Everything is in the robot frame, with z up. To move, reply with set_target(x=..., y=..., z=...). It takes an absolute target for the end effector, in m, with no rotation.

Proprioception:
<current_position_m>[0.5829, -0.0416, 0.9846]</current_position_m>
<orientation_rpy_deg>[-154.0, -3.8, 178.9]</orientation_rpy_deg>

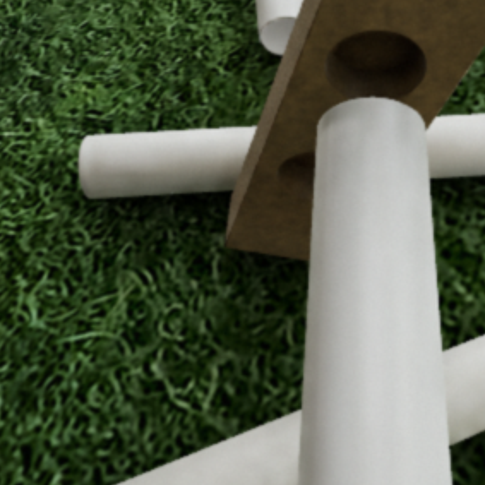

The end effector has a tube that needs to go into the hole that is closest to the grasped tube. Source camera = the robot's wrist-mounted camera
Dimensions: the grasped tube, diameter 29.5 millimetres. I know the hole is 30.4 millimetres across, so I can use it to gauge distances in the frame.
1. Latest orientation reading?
[-154.0, -3.8, 178.9]
